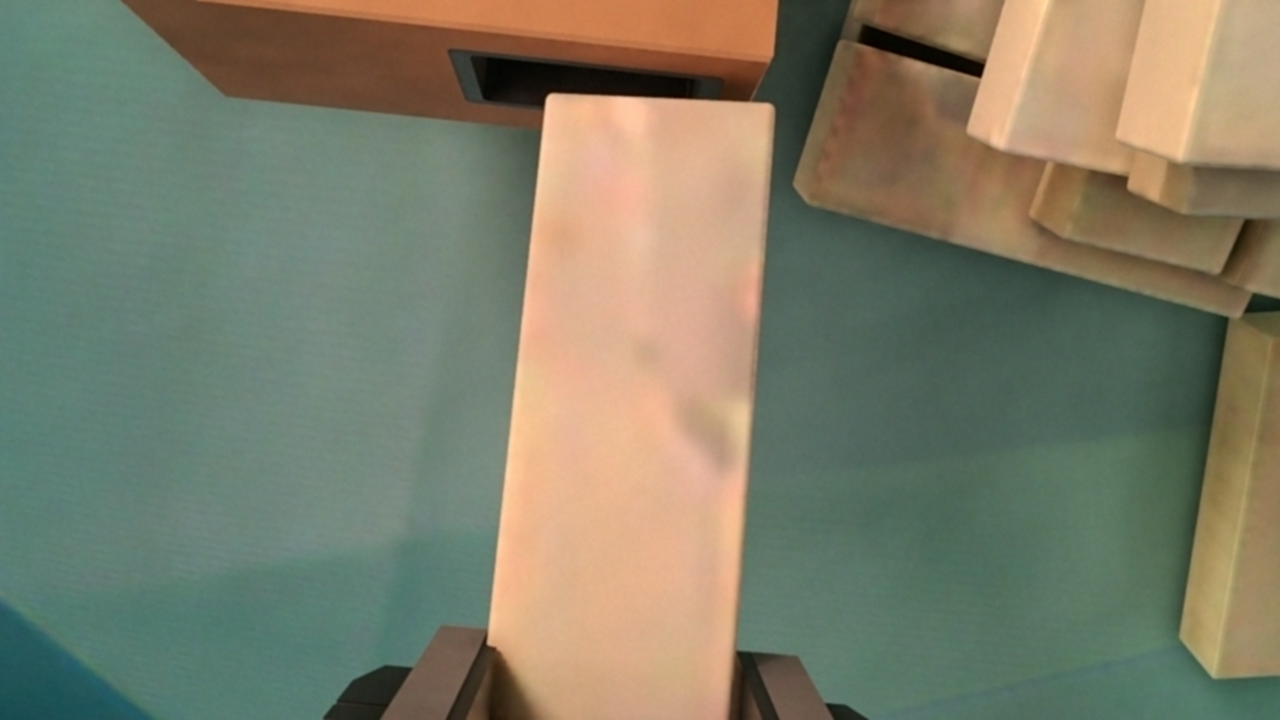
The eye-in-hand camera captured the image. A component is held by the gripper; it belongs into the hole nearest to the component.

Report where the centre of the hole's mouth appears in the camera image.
x=586, y=90
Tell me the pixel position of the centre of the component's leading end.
x=664, y=121
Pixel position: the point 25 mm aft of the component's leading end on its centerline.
x=644, y=337
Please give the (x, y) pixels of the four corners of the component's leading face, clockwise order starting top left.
x=545, y=90, x=776, y=100, x=771, y=150, x=567, y=140
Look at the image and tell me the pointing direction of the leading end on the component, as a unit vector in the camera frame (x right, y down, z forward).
[0.09, -0.98, 0.15]
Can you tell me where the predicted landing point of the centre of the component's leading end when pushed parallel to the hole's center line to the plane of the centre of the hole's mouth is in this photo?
x=667, y=86
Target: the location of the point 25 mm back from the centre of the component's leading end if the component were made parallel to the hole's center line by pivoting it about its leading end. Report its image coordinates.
x=644, y=339
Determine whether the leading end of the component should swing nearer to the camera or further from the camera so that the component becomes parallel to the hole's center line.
nearer
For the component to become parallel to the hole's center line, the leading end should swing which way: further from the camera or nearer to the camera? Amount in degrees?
nearer, 5°
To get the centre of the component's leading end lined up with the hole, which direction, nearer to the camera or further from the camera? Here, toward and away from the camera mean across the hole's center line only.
further
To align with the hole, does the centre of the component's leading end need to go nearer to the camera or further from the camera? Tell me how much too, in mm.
further, 4.5 mm
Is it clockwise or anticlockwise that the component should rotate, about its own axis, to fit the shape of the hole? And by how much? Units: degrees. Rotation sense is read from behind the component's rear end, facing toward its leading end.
clockwise, 9°
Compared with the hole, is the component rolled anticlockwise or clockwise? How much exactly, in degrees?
anticlockwise, 9°
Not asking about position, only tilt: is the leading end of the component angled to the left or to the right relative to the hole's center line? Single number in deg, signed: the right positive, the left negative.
0
